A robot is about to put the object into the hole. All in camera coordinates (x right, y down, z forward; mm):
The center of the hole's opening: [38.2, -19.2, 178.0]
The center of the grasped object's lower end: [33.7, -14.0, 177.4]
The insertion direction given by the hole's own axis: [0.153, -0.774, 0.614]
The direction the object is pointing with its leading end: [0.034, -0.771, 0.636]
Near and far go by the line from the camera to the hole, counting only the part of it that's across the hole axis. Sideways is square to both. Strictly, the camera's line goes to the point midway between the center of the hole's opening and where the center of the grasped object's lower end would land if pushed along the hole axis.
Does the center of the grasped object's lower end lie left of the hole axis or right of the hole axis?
left
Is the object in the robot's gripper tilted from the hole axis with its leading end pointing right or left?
left
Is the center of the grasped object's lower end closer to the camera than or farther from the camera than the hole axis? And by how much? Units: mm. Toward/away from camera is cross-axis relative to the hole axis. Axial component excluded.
farther, 2.3 mm
